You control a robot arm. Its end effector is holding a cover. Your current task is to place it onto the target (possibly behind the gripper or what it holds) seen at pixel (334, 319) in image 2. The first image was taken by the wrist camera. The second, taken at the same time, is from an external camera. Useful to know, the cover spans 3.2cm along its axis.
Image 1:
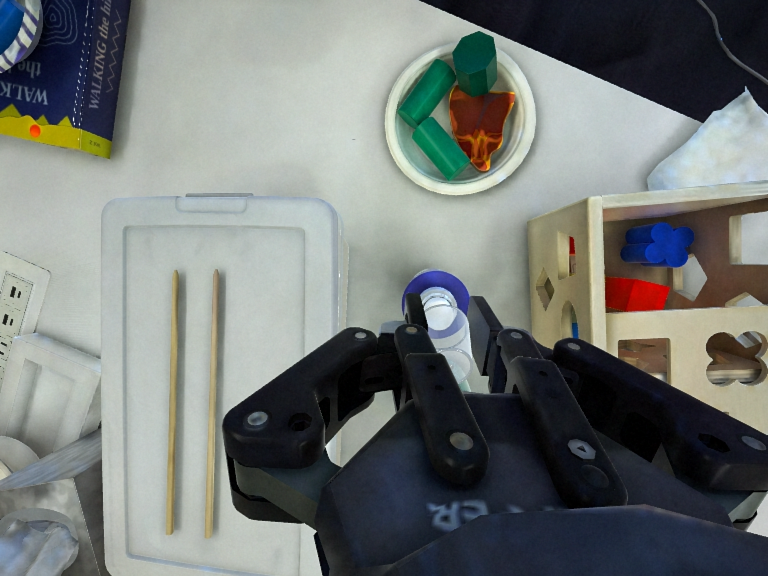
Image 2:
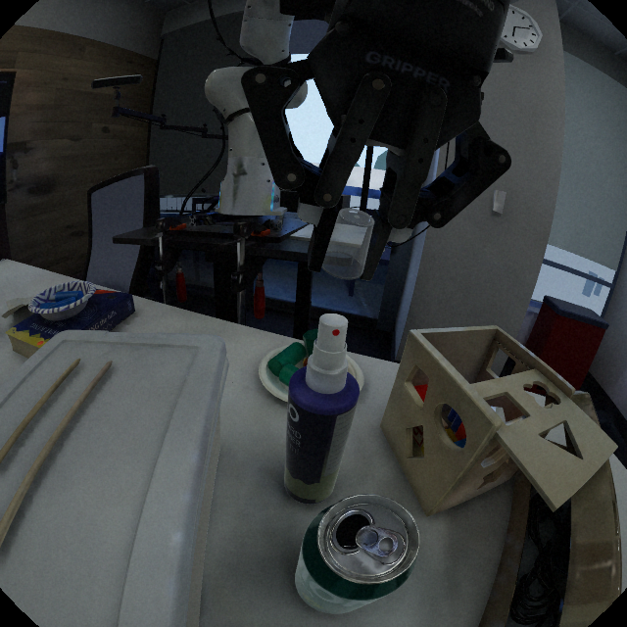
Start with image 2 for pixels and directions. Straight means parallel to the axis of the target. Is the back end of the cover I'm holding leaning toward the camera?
Yes.
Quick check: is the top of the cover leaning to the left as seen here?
No.
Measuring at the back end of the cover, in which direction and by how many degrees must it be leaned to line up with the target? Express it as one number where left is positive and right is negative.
+8.8°
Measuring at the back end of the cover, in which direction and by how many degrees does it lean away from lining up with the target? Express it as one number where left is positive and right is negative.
-8.8°
